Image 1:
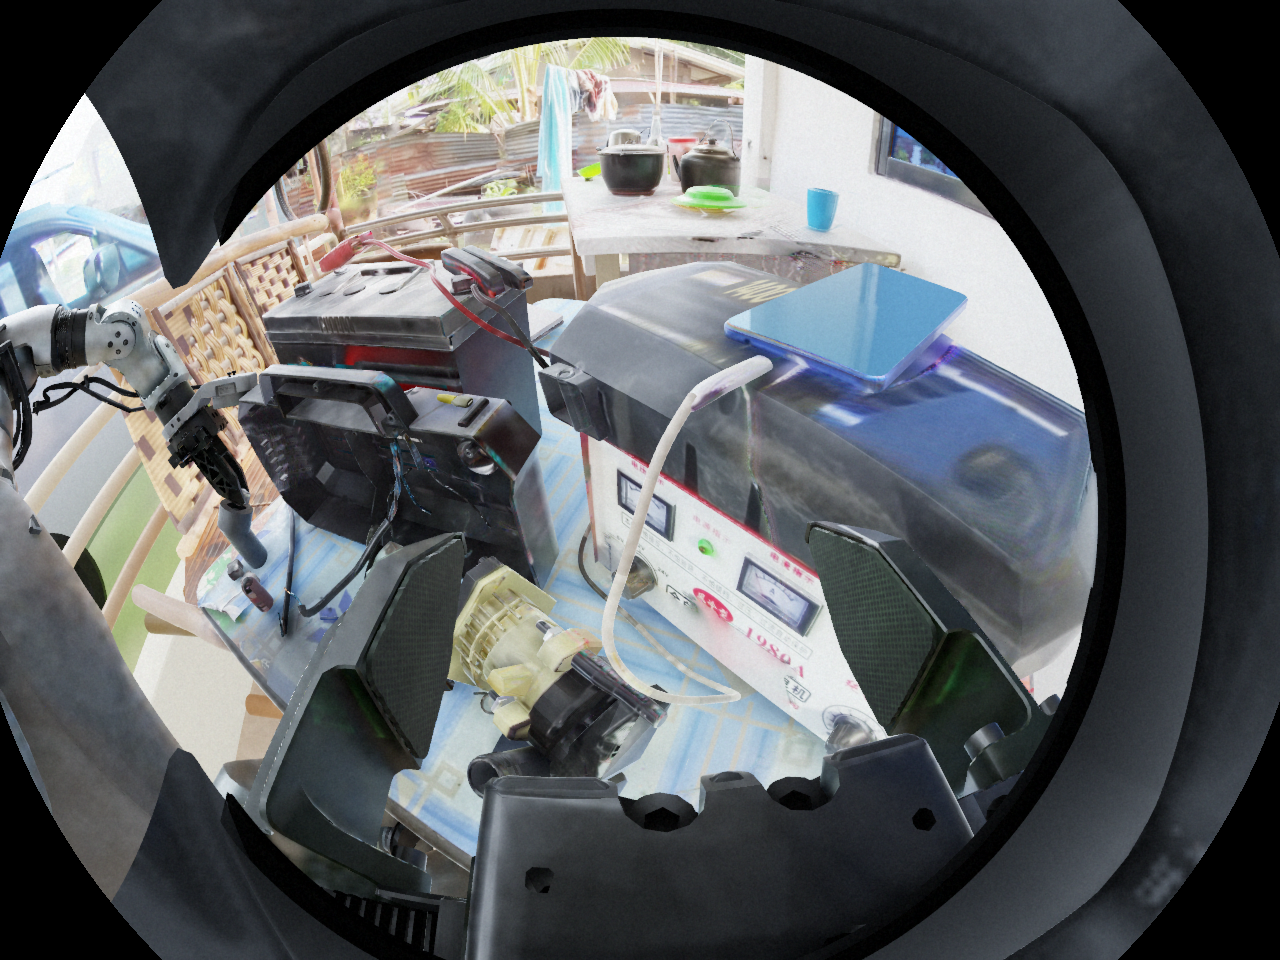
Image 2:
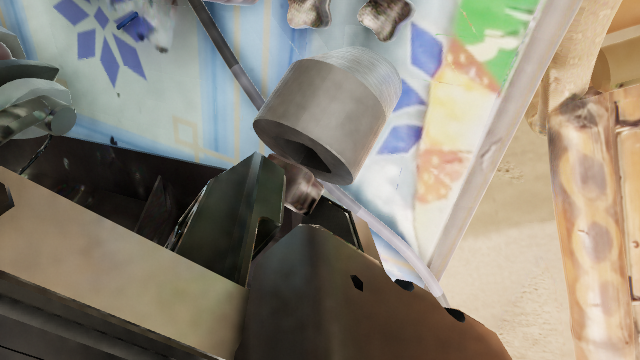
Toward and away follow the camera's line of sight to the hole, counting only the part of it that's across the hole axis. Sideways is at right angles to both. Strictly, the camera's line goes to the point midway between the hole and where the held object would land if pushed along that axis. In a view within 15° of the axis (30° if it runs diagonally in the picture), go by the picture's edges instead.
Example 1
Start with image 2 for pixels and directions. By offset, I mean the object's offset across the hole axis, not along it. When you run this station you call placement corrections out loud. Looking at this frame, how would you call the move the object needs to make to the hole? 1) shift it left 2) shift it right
1

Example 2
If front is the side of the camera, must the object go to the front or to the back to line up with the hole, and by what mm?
To the front, 2 mm.

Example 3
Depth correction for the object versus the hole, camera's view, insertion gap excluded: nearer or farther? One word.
nearer

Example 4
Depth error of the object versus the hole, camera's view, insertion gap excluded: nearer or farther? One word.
farther

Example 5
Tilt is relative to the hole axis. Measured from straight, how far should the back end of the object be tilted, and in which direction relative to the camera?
3.8°, toward the camera
